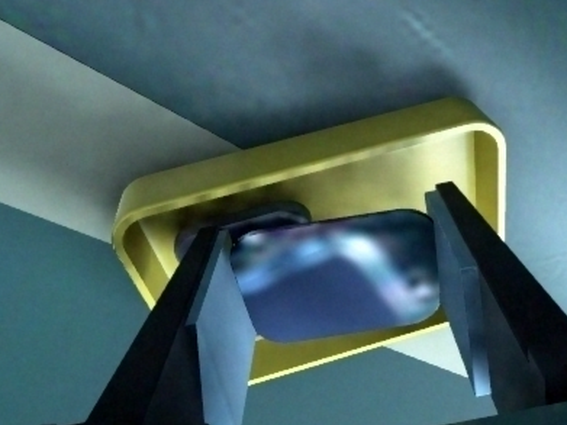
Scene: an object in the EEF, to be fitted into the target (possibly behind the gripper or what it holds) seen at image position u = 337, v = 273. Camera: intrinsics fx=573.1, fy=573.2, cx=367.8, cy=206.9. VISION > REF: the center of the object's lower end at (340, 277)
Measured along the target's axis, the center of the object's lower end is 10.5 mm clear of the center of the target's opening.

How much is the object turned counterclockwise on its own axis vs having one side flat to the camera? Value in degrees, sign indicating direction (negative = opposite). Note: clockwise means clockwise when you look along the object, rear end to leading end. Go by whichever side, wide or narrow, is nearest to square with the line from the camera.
4
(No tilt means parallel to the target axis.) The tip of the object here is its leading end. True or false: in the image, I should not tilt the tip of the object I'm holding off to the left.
False
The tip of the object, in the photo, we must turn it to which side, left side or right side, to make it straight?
left
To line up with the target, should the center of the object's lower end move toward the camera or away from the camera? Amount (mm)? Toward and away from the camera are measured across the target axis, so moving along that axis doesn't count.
away, 9.1 mm
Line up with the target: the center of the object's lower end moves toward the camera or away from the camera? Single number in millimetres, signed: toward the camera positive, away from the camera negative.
-9.1
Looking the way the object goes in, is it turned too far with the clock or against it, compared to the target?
With it
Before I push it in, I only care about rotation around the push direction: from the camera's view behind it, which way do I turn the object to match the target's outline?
Counterclockwise
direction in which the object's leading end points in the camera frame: [-0.11, -0.62, 0.77]
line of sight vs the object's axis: 46°
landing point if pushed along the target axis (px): (332, 248)
